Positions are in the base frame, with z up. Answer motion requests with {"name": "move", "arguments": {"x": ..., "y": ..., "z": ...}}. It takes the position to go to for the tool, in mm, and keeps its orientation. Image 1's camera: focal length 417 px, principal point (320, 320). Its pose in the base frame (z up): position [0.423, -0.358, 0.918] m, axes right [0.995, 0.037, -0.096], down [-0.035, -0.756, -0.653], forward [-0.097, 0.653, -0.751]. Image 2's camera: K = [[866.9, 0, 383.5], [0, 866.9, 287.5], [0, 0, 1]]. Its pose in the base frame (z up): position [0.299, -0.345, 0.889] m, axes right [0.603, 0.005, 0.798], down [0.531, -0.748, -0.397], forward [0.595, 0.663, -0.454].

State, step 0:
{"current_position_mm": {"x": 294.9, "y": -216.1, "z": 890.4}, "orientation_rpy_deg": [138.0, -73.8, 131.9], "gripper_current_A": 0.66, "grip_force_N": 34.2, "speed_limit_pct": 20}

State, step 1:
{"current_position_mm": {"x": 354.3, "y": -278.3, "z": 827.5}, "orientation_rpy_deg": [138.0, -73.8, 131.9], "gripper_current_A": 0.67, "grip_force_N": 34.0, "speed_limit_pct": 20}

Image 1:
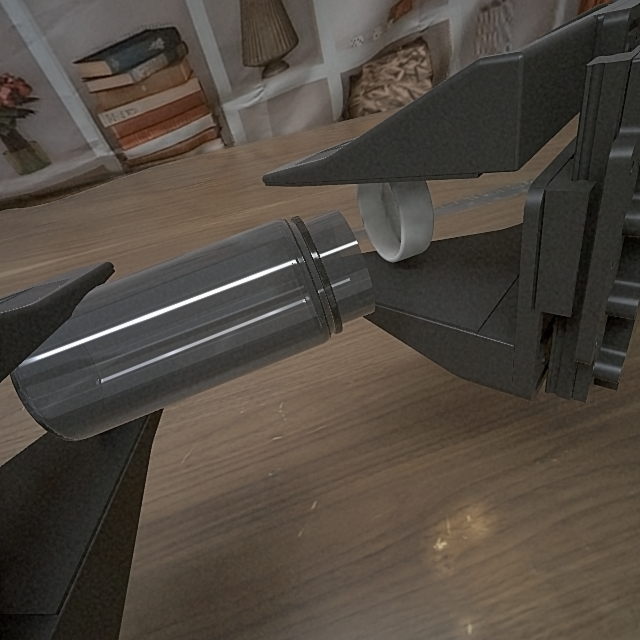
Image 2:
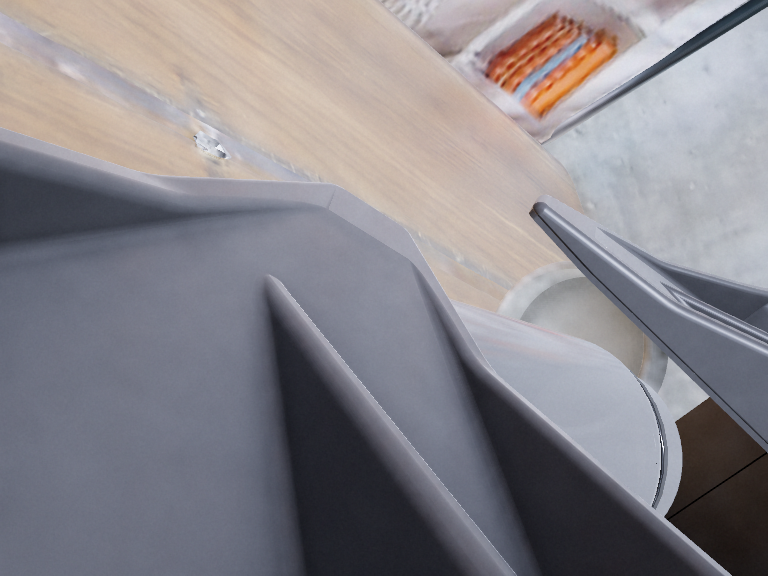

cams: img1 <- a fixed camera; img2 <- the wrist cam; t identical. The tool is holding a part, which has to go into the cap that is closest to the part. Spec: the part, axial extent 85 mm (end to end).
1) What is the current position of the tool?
{"x": 354.3, "y": -278.3, "z": 827.5}

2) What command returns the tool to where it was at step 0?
{"name": "move", "arguments": {"x": 294.9, "y": -216.1, "z": 890.4}}
